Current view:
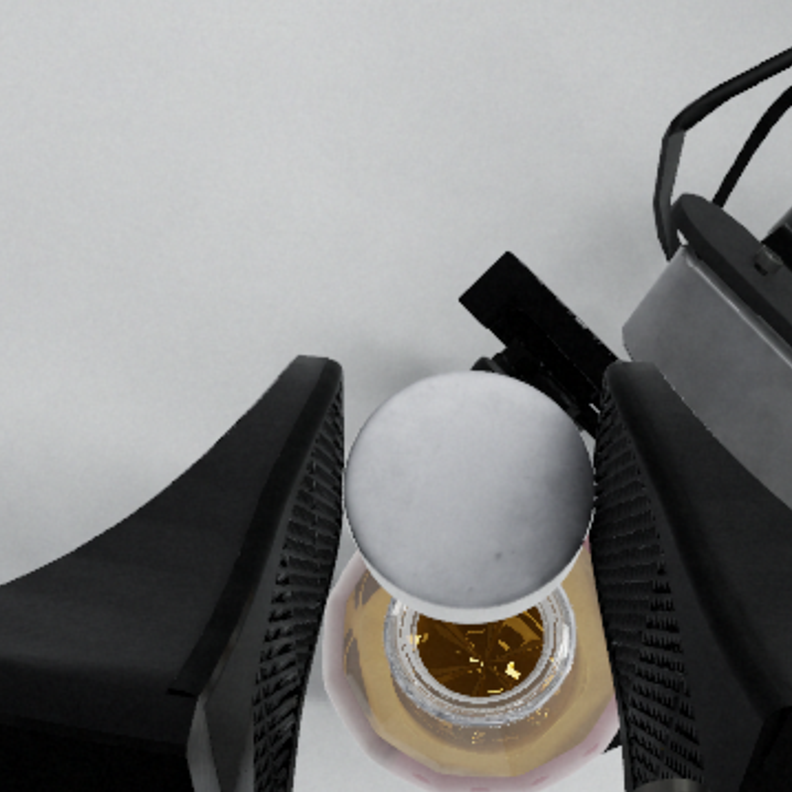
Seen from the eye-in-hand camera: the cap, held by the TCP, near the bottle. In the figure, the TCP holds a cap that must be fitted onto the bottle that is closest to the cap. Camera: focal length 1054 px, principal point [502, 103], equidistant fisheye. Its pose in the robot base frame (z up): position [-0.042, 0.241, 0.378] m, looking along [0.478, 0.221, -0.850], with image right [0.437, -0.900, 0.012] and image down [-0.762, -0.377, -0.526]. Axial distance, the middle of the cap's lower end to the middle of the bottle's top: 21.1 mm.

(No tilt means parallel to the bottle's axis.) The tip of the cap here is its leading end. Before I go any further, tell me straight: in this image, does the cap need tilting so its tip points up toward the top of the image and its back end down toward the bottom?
Yes
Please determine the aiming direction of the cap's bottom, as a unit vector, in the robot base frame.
[-0.08, -0.03, -1.00]
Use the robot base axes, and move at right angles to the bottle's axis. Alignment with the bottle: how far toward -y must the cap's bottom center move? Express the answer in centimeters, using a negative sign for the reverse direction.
0.7
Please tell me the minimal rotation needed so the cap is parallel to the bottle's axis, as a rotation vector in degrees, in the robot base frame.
[2, -5, 0]
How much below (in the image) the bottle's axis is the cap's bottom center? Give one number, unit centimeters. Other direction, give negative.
-1.5
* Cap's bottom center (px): [469, 510]
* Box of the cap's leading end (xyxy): [352, 402, 586, 623]
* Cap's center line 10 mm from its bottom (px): [469, 489]
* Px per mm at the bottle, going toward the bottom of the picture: 6.7
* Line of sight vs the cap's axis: 15°
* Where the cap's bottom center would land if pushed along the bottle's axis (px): [472, 533]
